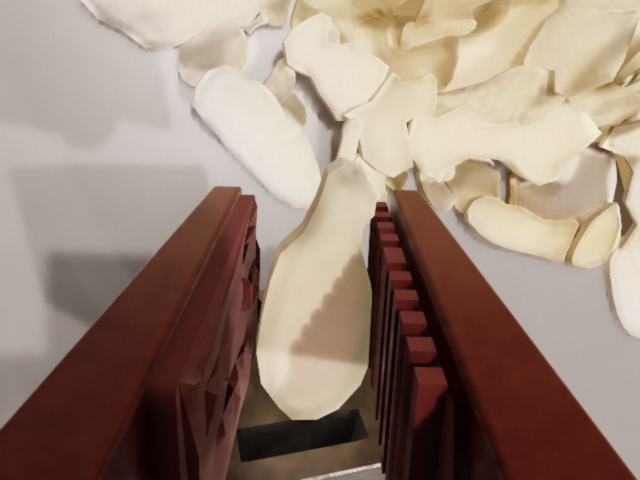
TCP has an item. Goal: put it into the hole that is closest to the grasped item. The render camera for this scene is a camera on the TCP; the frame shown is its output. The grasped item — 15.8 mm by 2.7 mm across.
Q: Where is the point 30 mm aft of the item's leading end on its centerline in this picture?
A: (340, 200)
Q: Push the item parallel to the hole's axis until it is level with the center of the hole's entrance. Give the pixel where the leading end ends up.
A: (303, 433)
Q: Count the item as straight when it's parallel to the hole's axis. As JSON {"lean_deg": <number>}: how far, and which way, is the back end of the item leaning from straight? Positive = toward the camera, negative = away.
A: {"lean_deg": -18}
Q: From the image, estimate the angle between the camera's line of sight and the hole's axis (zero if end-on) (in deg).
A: 37°
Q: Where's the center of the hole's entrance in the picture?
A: (303, 433)
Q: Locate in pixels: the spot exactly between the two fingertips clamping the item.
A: (315, 262)
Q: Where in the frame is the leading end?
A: (306, 414)
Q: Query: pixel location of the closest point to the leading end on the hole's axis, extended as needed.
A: (306, 414)
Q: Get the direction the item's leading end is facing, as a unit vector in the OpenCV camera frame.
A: [-0.15, 0.96, 0.25]
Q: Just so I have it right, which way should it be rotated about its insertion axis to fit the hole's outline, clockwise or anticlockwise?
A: Anticlockwise
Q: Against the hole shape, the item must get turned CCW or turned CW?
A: CCW
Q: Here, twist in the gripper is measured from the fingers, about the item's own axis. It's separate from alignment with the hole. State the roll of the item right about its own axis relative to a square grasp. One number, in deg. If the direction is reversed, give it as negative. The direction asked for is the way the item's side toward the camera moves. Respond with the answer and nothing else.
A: +14
